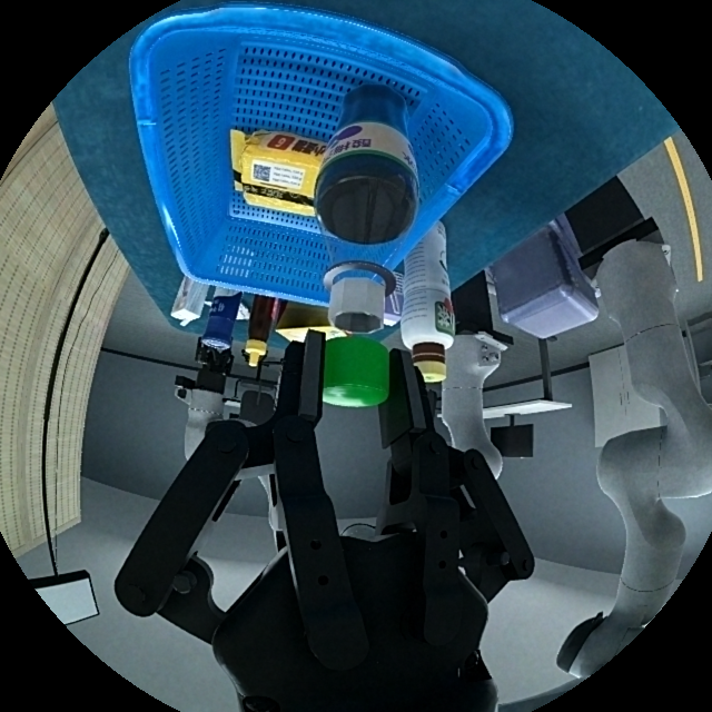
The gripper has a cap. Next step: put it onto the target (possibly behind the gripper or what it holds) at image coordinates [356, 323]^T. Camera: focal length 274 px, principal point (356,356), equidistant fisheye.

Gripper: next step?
Tilt the cap's tail end 9° further from the camera, pivoting on its leading end. Move the cap 0.2 cm nearer to the camera. Then slide it straight on.
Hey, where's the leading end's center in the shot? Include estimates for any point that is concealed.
(352,354)
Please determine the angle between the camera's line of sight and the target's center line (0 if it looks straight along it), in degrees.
66
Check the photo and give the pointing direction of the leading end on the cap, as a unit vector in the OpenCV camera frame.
[0.05, -0.90, 0.43]
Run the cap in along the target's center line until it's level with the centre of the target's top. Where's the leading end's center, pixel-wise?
(355,324)
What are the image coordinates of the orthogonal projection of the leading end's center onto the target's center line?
(353,353)
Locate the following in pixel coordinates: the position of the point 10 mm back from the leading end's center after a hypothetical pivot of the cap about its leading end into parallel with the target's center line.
(350,377)
